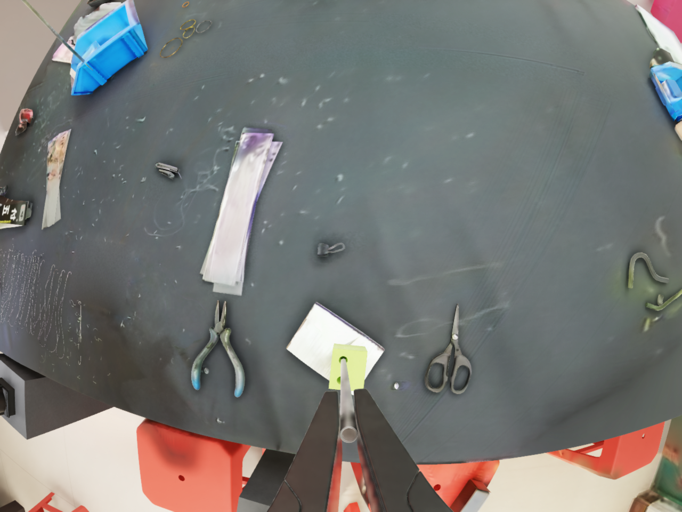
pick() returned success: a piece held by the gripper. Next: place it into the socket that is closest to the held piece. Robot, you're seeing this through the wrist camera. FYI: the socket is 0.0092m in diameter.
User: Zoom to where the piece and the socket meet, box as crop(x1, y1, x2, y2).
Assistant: crop(300, 300, 400, 400)
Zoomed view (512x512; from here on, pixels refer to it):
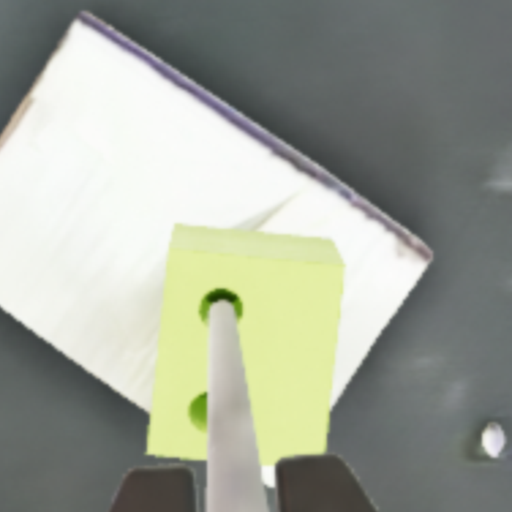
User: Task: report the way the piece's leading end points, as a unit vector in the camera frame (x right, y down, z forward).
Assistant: [0.00, 0.23, 0.97]
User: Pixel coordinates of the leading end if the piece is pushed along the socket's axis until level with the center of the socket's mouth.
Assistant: (222, 291)
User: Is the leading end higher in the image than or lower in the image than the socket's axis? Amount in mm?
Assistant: 3.9 mm higher
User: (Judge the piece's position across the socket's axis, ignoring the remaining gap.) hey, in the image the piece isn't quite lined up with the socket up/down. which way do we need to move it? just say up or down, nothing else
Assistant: down
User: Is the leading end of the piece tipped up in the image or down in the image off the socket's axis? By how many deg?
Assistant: 5 degrees down
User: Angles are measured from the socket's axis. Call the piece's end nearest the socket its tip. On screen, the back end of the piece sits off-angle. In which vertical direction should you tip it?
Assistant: Down
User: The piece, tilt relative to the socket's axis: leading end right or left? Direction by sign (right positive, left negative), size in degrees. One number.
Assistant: 0
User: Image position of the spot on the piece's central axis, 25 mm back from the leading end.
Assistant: (222, 325)
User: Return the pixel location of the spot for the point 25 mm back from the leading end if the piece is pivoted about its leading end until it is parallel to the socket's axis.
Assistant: (221, 337)
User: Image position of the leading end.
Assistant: (222, 313)
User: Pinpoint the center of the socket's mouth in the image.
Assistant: (221, 310)
